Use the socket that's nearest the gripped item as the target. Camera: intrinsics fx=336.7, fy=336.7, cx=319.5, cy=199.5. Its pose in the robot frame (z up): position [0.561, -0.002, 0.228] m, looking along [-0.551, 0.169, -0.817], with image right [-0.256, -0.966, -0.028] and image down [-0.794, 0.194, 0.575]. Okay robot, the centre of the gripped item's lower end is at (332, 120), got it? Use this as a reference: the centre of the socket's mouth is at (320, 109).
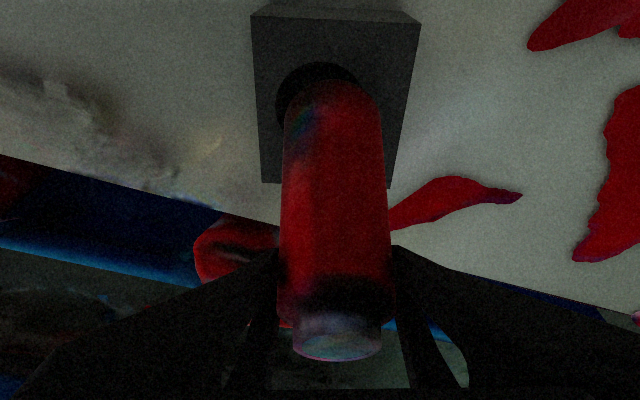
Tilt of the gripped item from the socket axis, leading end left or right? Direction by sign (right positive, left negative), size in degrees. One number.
-1
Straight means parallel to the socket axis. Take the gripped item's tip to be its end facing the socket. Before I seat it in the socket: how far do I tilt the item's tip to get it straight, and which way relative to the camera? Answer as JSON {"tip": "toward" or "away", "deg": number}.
{"tip": "away", "deg": 13}
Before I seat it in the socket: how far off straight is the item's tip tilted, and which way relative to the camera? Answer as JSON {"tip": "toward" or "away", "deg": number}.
{"tip": "toward", "deg": 13}
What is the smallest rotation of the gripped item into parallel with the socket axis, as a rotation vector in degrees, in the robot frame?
[2, 13, 0]
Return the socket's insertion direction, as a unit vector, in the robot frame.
[0.00, 0.00, -1.00]
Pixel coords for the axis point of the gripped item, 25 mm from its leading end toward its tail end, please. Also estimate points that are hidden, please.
(332, 152)
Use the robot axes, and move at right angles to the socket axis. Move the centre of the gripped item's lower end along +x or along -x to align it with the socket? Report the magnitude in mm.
2.0 mm +x
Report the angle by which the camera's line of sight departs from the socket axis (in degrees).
20
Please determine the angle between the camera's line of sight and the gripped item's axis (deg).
35
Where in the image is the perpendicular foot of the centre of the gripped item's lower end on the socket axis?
(319, 119)
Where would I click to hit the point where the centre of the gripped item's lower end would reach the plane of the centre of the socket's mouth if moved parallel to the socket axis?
(332, 110)
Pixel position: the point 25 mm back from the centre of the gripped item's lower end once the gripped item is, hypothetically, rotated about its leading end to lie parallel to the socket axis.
(332, 142)
